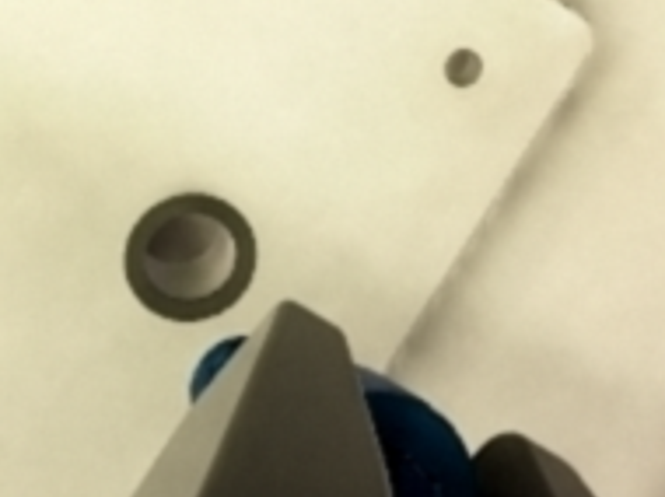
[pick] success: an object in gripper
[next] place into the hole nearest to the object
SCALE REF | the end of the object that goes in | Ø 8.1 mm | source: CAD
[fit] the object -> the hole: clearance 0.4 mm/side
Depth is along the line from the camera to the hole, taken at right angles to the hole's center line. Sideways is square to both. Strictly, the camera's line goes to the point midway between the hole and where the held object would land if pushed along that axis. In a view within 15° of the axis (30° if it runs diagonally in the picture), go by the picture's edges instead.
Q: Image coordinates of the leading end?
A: (239, 389)
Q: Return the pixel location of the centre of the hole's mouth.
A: (190, 258)
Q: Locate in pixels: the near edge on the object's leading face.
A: (218, 339)
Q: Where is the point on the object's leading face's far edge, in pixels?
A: (260, 439)
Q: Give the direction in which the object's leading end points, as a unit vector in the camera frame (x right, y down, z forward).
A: [-0.20, 0.10, 0.97]
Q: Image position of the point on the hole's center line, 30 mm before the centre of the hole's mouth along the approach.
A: (249, 410)
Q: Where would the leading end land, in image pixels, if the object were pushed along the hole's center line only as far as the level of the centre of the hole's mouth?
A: (190, 261)
